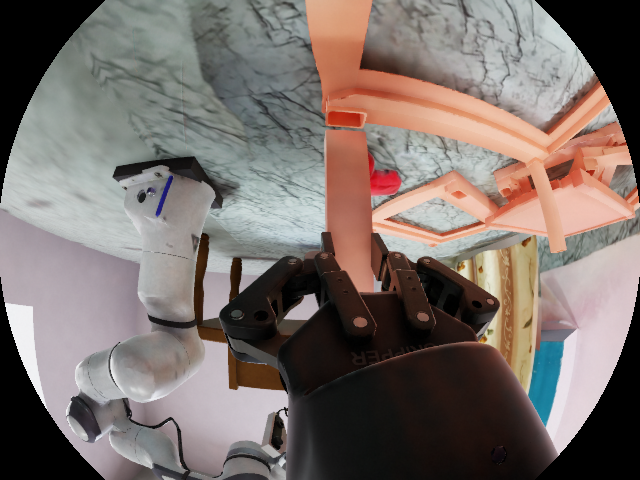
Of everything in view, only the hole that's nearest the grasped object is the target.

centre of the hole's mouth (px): x=345, y=119
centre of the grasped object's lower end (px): x=344, y=136
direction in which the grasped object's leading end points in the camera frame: [0.00, -0.99, 0.12]
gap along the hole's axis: 31.0 mm
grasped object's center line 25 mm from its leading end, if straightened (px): x=345, y=157
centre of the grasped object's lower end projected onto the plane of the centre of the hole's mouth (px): x=343, y=114
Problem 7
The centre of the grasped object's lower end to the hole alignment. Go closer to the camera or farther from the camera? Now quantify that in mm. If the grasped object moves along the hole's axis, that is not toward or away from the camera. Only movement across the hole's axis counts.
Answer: 7.3 mm farther
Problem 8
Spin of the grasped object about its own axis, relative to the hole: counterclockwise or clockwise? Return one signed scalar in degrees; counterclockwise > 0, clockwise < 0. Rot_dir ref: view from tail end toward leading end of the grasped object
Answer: -1
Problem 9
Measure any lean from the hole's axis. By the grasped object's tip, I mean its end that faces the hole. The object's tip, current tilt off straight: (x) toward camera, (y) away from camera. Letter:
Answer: x
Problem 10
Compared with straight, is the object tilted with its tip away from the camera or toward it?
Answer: It's tilted with its tip toward the camera.
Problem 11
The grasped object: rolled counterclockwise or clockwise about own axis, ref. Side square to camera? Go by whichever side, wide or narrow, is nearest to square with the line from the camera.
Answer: clockwise
